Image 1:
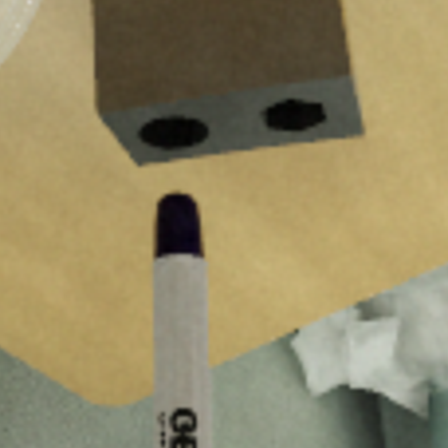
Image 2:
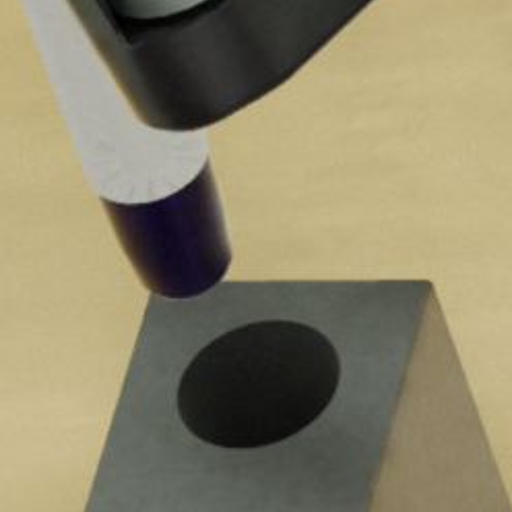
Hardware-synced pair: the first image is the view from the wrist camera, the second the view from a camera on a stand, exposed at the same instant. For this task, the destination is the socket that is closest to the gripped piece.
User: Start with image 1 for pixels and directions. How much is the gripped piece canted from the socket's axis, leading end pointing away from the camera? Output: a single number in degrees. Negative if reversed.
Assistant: 0
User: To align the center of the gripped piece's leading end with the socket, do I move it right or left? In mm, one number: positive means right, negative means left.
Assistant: 0.2
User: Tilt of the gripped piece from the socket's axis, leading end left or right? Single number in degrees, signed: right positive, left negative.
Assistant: 1
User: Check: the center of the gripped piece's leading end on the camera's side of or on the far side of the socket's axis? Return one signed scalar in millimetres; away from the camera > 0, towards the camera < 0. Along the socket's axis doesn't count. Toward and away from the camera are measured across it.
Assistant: 3.0
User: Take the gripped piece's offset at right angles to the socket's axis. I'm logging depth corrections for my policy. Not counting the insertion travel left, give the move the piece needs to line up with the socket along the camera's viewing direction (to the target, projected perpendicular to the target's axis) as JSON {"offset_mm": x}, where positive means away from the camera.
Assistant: {"offset_mm": -3.0}
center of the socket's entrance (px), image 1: [173, 133]
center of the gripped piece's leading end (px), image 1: [176, 195]
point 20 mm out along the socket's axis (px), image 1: [179, 226]
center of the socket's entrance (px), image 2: [258, 384]
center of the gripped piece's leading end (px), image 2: [190, 277]
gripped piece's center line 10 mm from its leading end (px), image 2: [160, 193]
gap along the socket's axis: 12.2 mm
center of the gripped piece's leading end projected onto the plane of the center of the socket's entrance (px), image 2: [228, 375]
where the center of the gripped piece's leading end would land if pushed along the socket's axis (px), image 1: [173, 140]
